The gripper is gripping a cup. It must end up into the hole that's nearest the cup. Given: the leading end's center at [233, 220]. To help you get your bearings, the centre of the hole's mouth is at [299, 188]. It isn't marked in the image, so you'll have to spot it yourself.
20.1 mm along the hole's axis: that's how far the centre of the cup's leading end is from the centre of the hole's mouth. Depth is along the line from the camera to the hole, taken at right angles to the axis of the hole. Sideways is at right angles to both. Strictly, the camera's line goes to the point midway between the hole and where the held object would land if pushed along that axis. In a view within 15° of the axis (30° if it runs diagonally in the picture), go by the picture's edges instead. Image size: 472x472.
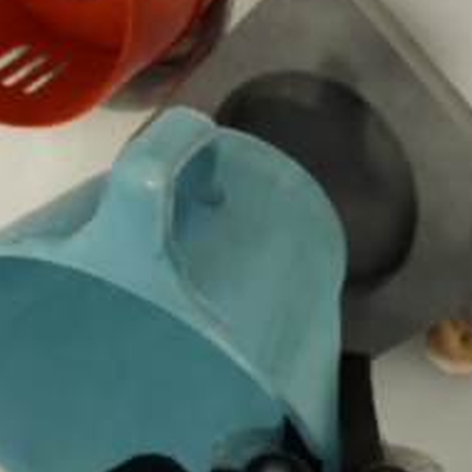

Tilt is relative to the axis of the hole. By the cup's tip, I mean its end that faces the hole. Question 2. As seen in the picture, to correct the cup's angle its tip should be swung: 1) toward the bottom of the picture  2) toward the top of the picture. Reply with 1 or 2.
1

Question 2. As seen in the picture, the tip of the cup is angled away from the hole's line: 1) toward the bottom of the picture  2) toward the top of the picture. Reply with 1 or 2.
2

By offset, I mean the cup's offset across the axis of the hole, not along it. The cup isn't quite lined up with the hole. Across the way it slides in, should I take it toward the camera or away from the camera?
toward

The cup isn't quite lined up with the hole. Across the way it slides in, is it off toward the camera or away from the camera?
away
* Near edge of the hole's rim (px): [390, 126]
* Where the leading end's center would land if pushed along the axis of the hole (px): [267, 197]
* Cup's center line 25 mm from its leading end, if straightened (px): [180, 256]
